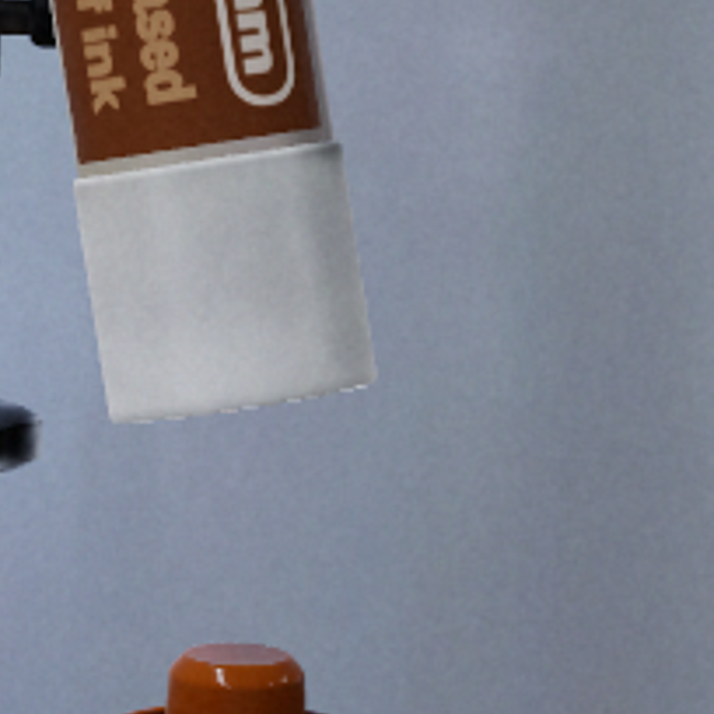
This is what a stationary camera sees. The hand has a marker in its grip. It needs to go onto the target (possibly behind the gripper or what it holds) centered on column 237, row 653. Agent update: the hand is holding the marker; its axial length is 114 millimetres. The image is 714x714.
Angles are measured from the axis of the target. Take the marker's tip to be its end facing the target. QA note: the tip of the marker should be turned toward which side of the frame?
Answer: Left
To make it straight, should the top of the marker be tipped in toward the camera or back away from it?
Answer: It should be tipped 6 degrees in toward the camera.
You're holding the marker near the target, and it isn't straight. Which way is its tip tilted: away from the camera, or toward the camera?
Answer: toward
